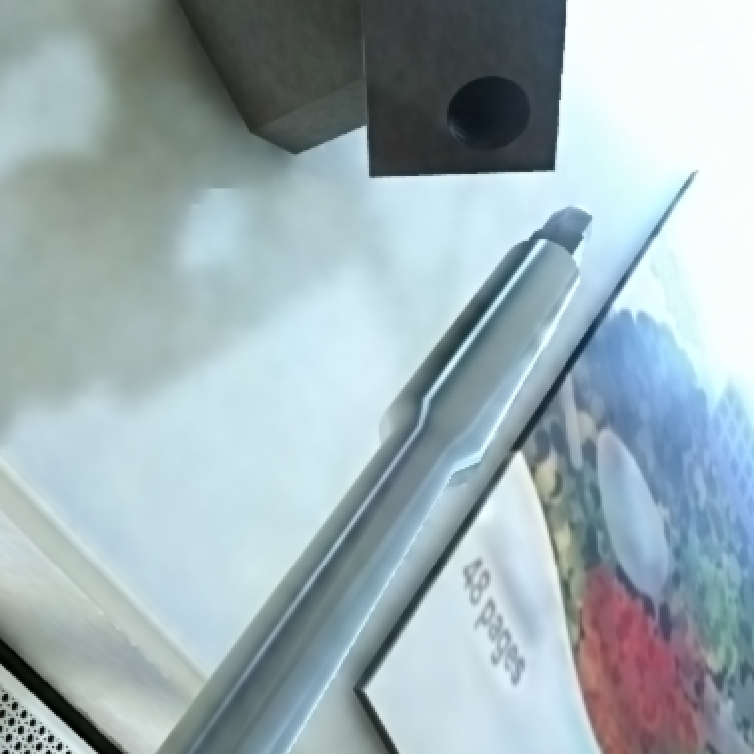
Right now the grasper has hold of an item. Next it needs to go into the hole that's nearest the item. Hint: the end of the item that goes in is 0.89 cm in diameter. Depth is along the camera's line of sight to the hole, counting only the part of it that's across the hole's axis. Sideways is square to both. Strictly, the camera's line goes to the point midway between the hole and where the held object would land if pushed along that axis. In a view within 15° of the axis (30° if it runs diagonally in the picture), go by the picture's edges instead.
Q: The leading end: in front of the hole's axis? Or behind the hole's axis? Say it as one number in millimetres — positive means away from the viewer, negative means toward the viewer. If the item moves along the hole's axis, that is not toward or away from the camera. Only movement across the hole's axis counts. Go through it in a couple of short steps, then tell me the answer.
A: Leading end at (580, 212), hole at (487, 114)
Gap along the axis ≈ 0.4 mm
Pushed straight in, it lands at (579, 211)
Its miss has a component of 114.6 px away from the viewer
Scale that way ≈ 6.63 px/mm
Offset = 114.6 / 6.63 = 17.3 mm
Final answer: 17.3
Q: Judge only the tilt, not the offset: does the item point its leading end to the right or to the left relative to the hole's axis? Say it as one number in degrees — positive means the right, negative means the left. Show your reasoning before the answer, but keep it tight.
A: Leading end at (580, 212)
50 mm back along its center line: (461, 391)
If it were straight, that would be at (650, 485)
The difference has a component of 167.9 px to the left
At about 11.74 px/mm, that's 167.9 / 11.74 = 14.3 mm
Its tail end leans asin(14.3 / 50) = 17° that way, so its leading end points to the right
Final answer: 17
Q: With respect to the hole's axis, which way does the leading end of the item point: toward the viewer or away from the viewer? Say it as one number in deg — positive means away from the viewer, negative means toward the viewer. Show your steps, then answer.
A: Leading end at (580, 212)
50 mm back along its center line: (461, 391)
If it were straight, that would be at (650, 485)
The difference has a component of 85.6 px toward the viewer
At about 8.07 px/mm, that's 85.6 / 8.07 = 10.6 mm
Its tail end leans asin(10.6 / 50) = 12° that way, so its leading end points away from the viewer
Final answer: 12
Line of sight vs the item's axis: 23°
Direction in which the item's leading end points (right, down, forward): [0.56, -0.40, 0.72]
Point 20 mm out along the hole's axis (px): (494, 183)
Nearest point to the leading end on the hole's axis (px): (487, 115)
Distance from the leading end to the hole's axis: 19.5 mm
